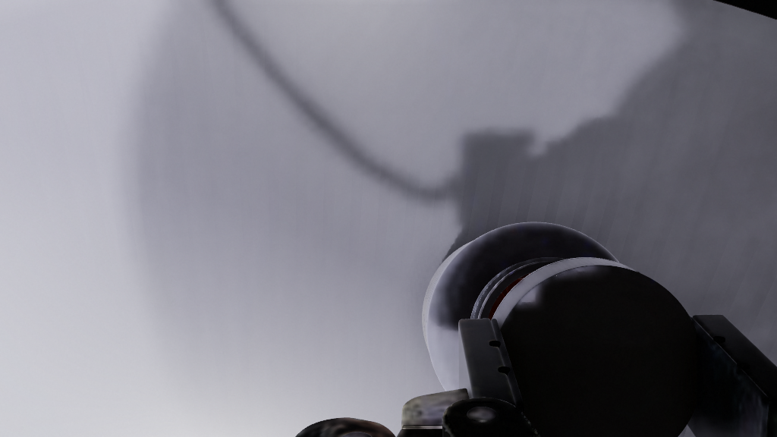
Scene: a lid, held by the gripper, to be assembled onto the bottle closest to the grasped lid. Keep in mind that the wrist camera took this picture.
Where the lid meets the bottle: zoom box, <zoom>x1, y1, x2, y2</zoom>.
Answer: <zoom>340, 37, 740, 437</zoom>
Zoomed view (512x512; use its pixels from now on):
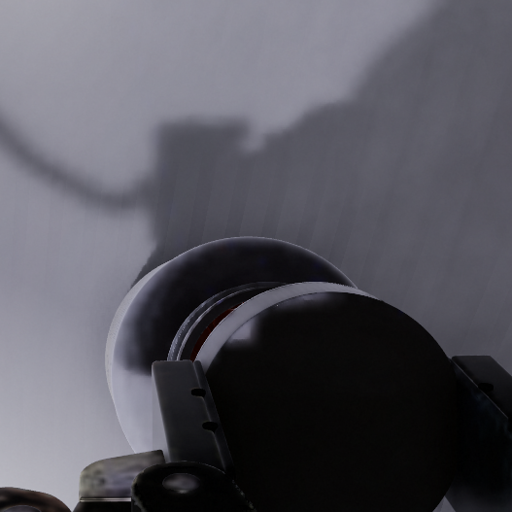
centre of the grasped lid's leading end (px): (312, 410)
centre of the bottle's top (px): (273, 384)
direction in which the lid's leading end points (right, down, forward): [0.00, -0.06, 1.00]
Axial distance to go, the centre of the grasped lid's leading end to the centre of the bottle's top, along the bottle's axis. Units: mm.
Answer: Can't tell exactly when looking along the axis: roughly 22 to 43 mm. A side view would help.
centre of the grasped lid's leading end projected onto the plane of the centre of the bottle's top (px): (282, 396)
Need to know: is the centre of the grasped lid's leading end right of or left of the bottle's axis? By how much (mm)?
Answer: right, 1 mm
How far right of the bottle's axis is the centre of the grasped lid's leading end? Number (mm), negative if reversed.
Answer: 1
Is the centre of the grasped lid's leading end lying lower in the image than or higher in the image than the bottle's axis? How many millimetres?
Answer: lower, 2 mm
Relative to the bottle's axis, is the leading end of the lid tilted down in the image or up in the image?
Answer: up
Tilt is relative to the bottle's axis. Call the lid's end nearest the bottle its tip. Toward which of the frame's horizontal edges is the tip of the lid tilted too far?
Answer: Toward the top edge
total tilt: 7.4°
